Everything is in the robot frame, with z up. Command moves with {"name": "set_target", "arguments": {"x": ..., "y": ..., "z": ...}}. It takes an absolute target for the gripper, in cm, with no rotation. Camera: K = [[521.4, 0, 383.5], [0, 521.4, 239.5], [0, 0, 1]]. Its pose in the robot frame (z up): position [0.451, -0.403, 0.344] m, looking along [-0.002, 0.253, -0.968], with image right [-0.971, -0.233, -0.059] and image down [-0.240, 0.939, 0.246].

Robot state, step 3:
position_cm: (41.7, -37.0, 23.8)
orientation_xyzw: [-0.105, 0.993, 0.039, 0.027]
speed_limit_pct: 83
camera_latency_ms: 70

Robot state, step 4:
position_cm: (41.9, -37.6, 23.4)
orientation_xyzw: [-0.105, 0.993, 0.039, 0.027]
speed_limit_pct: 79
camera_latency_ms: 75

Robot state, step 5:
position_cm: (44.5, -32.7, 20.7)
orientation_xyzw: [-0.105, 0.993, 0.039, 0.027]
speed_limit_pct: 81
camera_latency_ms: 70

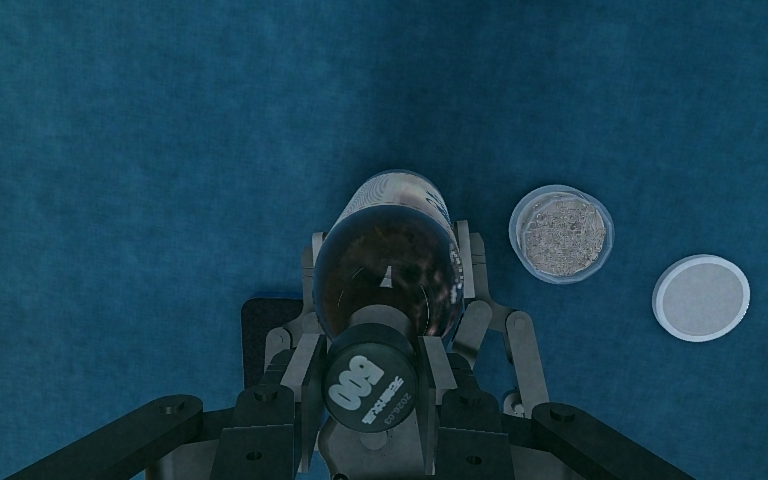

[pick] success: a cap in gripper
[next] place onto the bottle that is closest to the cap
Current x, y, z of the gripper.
(44.5, -32.7, 20.7)
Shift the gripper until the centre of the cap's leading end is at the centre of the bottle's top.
{"name": "set_target", "arguments": {"x": 44.4, "y": -33.2, "z": 19.9}}
